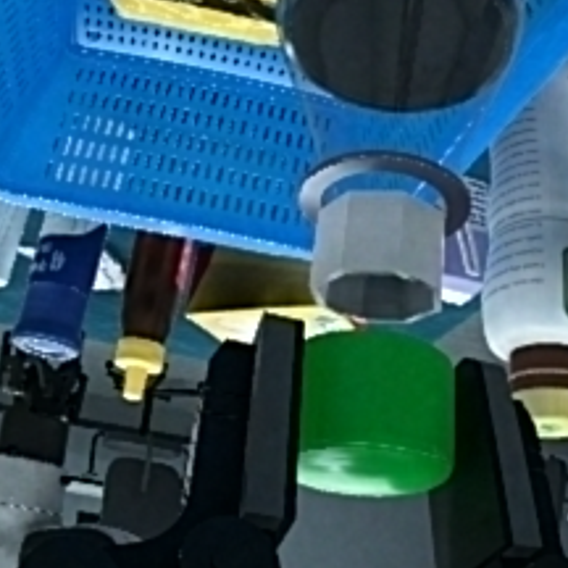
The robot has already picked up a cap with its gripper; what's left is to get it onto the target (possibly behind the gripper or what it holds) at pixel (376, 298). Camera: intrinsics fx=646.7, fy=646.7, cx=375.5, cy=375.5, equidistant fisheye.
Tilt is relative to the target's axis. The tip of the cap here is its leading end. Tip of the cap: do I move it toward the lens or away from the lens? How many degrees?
Toward the lens, 9°

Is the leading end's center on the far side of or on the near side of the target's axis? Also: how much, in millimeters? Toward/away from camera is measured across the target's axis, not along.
far side, 2 mm

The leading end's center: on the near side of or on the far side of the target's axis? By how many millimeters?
far side, 2 mm

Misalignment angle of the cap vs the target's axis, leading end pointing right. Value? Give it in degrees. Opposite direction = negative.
-1

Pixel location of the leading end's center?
(368, 371)

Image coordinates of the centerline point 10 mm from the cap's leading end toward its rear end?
(365, 423)

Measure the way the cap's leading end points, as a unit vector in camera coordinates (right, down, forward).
[0.05, -0.90, 0.43]

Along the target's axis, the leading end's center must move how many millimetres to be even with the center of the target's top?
14 mm

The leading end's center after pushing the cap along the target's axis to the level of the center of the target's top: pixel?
(374, 302)

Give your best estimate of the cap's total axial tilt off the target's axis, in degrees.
9 degrees
